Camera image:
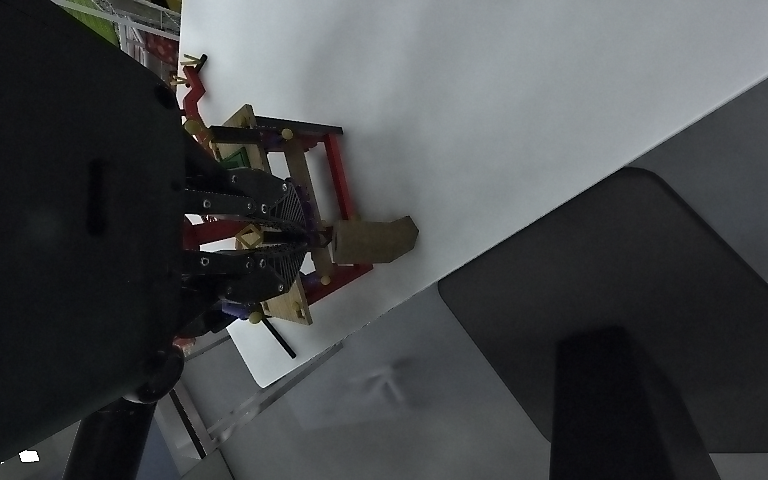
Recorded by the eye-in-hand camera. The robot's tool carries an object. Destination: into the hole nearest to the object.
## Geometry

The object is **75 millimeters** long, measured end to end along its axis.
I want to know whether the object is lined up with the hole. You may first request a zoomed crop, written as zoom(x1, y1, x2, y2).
zoom(260, 190, 360, 290)
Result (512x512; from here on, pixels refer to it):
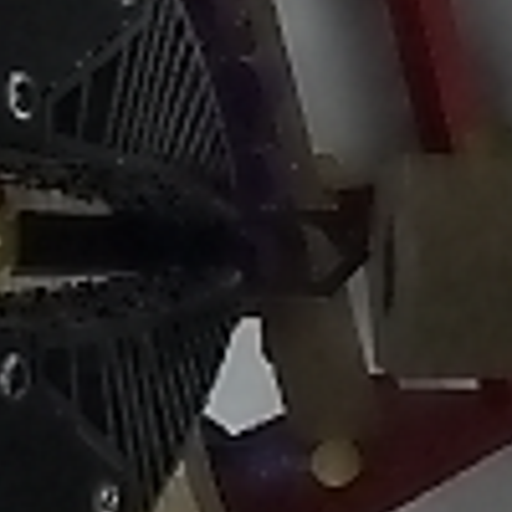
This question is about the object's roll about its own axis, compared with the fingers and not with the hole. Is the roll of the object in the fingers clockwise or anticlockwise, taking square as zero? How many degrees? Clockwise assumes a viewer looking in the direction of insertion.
Unclear from this view: probably between 1° clockwise and 28° anticlockwise. A closer look or another angle would help.
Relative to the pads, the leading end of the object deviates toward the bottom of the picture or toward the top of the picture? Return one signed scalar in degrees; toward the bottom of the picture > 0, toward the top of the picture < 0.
0
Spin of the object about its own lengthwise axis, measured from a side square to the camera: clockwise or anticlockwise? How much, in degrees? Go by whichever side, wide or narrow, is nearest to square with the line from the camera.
Hard to tell from this view: somewhere between 4° clockwise and 24° anticlockwise. I'd look again from closer, or from another side.
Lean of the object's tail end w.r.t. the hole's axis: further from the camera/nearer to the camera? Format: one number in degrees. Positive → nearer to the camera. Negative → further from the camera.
9
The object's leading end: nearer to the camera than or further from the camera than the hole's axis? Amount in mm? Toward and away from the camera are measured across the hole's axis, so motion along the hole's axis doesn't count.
Hard to tell from this view: somewhere between 4.0 mm nearer and 14.0 mm further. A closer look or another angle would help.
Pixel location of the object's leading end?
(368, 256)
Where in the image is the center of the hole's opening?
(388, 266)
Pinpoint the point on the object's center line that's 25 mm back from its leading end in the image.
(223, 250)
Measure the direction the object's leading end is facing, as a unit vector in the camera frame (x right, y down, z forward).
[0.85, 0.03, 0.53]
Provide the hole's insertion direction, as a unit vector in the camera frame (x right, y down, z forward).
[0.92, 0.02, 0.39]
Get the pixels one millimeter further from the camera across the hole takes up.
1.2
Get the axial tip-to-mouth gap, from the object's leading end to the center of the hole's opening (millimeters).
3.2
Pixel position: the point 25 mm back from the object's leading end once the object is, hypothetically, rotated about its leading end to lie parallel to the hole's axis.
(219, 253)
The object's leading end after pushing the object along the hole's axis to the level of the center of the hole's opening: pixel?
(386, 256)
